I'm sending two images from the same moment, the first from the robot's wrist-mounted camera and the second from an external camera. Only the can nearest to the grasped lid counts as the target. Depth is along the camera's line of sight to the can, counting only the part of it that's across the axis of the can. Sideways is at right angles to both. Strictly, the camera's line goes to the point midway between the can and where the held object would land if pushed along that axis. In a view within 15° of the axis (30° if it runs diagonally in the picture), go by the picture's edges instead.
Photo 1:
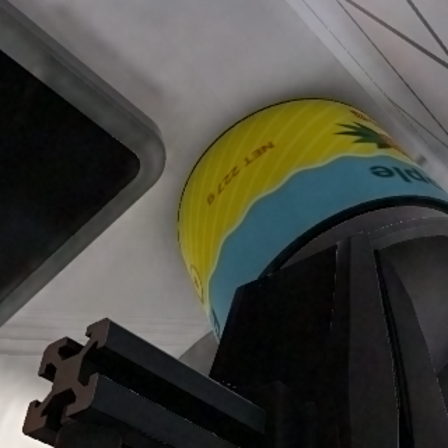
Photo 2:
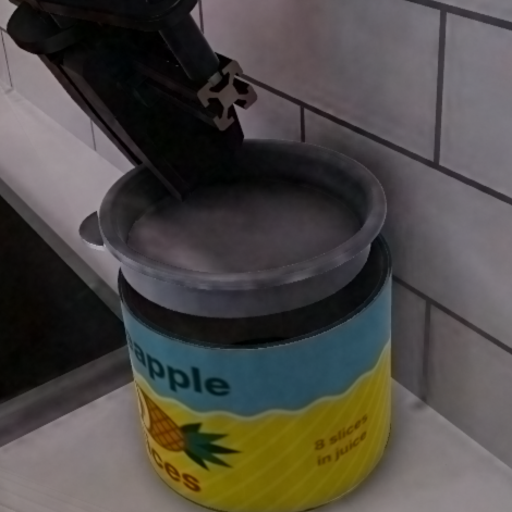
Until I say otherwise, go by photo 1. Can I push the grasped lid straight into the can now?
No. Shift the grasped lid 0.7 mm to the right and 3.3 mm further from the camera. Then guide it straight in.
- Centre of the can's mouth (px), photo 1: (369, 318)
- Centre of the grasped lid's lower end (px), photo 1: (368, 323)
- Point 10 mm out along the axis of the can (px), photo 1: (389, 348)
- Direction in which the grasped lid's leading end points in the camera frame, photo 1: [-0.46, -0.42, 0.79]
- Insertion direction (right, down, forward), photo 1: [-0.44, -0.43, 0.79]
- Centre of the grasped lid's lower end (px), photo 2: (245, 242)
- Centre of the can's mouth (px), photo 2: (254, 262)
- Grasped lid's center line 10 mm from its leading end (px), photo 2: (243, 206)
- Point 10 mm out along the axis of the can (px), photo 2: (251, 226)
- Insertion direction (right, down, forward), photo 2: [0.05, 0.89, 0.46]
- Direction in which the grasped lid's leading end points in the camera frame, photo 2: [0.03, 0.89, 0.46]
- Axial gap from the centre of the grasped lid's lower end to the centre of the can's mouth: 3.8 mm
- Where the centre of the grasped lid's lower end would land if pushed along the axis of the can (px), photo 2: (246, 256)
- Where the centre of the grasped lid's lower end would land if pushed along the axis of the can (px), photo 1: (361, 312)
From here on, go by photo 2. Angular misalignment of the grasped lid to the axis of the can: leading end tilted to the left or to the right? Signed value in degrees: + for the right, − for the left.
-1.4
